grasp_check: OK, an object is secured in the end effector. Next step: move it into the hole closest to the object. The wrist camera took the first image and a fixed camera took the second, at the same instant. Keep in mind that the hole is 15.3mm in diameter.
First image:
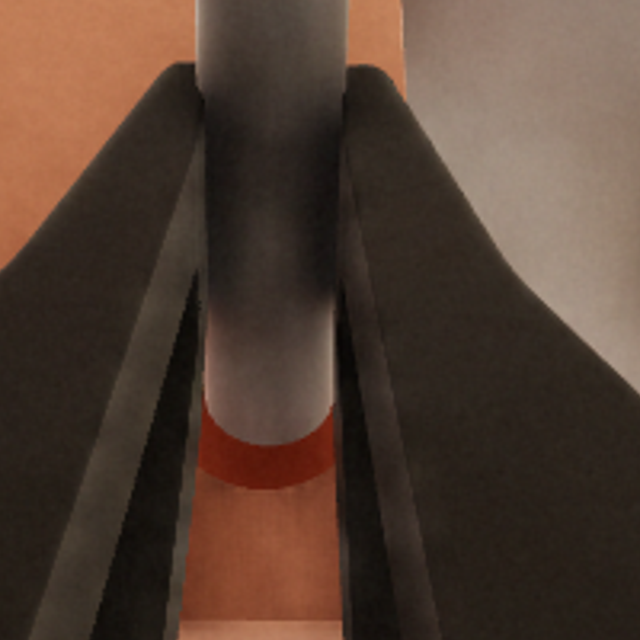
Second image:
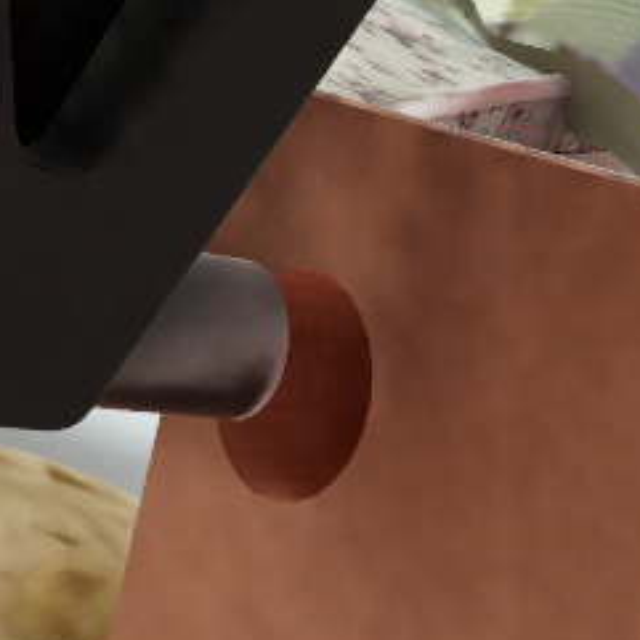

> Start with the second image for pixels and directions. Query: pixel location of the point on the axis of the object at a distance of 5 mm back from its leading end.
[192, 334]
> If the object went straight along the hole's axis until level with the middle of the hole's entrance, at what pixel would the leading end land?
[296, 348]
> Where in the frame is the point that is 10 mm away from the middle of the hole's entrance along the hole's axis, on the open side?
[169, 369]
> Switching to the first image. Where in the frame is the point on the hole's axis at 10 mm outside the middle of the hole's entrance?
[265, 324]
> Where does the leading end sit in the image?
[269, 404]
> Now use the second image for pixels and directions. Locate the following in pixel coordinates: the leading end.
[255, 342]
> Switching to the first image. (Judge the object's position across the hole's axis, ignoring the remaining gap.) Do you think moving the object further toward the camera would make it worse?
Yes
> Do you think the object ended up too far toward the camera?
Yes
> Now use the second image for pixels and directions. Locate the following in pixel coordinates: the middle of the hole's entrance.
[291, 386]
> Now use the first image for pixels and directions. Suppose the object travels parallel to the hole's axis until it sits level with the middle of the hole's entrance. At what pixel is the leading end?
[270, 432]
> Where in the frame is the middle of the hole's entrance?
[267, 406]
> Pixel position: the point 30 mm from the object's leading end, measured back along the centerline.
[271, 115]
